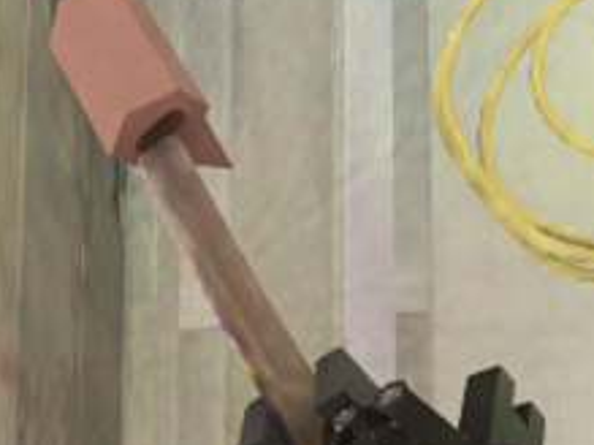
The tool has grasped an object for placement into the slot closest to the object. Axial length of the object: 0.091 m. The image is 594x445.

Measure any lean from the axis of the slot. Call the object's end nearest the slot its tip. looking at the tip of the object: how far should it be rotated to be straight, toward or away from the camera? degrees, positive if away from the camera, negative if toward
+9.1°
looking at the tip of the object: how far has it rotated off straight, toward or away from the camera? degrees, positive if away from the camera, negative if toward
-9.1°
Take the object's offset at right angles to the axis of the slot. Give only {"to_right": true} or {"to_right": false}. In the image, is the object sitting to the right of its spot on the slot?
{"to_right": false}
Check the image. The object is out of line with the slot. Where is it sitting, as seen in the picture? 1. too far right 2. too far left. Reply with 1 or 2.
2
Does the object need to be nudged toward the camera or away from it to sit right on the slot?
Toward it
